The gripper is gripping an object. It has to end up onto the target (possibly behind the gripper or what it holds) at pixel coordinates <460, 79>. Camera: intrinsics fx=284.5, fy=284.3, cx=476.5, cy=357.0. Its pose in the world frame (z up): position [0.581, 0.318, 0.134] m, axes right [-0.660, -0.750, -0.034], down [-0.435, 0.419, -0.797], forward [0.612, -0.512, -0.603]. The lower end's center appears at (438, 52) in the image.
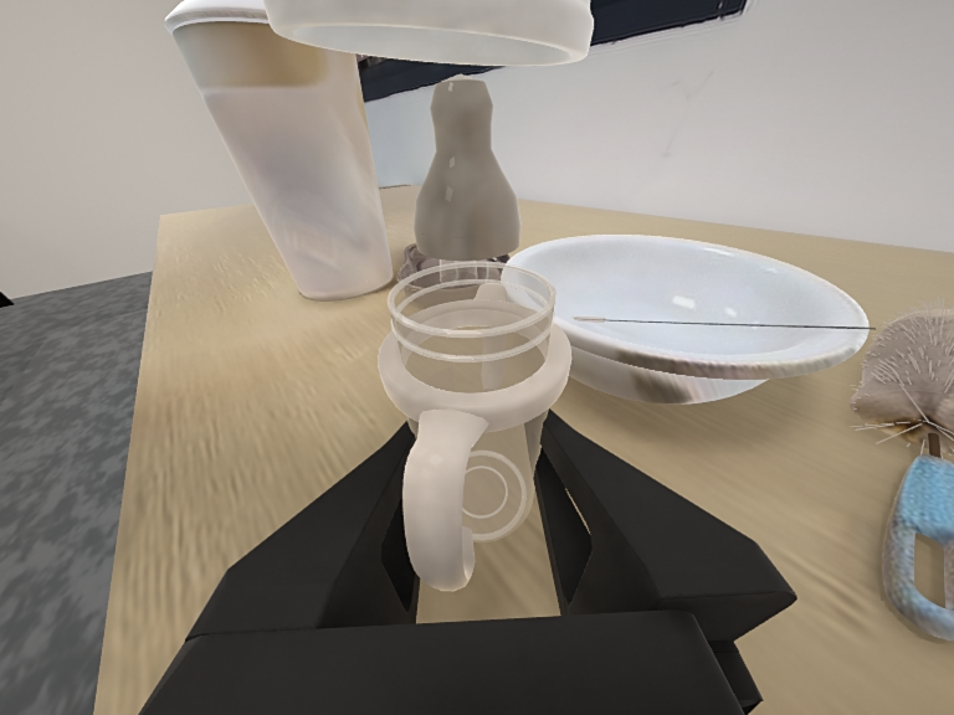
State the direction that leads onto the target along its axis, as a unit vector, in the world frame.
[0.00, 0.00, -1.00]
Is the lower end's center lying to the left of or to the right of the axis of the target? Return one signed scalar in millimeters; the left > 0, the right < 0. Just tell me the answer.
3.6
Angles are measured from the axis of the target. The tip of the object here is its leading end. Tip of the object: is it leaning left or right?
Left.
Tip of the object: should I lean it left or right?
Right.
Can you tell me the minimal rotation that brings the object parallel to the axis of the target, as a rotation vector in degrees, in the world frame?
[0, 7, 0]
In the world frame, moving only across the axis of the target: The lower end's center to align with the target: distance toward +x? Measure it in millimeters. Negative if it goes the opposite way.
-2.9
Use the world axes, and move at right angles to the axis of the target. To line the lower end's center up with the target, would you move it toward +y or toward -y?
-y
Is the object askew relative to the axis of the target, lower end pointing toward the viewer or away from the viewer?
Away
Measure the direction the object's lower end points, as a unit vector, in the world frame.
[0.13, -0.01, -0.99]
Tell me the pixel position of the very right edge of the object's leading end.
(578, 62)
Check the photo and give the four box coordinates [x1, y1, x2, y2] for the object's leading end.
[272, 24, 587, 66]
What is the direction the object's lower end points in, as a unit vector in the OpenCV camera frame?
[-0.05, 0.73, 0.68]
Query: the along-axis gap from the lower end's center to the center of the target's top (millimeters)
3.7 mm
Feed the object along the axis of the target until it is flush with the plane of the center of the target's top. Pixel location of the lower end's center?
(440, 80)
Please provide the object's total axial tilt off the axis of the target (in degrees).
7.3°
